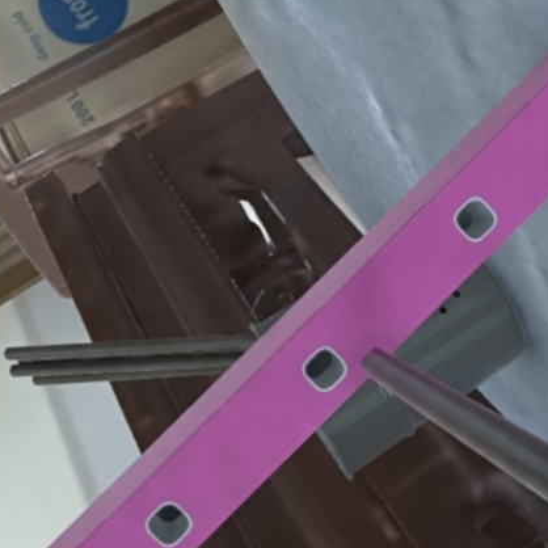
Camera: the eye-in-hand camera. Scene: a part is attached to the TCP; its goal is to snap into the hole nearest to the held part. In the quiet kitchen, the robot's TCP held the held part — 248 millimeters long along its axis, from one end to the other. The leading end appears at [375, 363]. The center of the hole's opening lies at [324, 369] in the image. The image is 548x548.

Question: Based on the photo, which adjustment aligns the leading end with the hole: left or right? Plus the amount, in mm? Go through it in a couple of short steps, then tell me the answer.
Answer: Leading end at [375, 363], hole at [324, 369]
Gap along the axis ≈ 9.4 mm
Pushed straight in, it lands at [366, 357]
Its miss has a component of 41.5 px right
Scale that way ≈ 4.65 px/mm
Offset = 41.5 / 4.65 = 8.9 mm
Final answer: 8.9 mm left

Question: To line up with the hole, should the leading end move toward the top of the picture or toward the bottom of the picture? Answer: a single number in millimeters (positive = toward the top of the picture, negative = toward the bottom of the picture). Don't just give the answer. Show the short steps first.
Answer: Leading end at [375, 363], hole at [324, 369]
Gap along the axis ≈ 9.4 mm
Pushed straight in, it lands at [366, 357]
Its miss has a component of 11.1 px toward the top of the picture
Scale that way ≈ 4.7 px/mm
Offset = 11.1 / 4.7 = 2.4 mm
Final answer: -2.4

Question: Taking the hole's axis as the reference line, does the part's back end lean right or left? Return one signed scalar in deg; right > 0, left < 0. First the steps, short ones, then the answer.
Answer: Leading end at [375, 363]
50 mm back along its center line: [445, 407]
If it were straight, that would be at [439, 405]
The difference has a component of 6.1 px right
At about 6.26 px/mm, that's 6.1 / 6.26 = 1.0 mm
Its back end leans asin(1.0 / 50) = 1° that way, so its leading end points left
Final answer: +1
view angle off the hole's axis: 12 deg
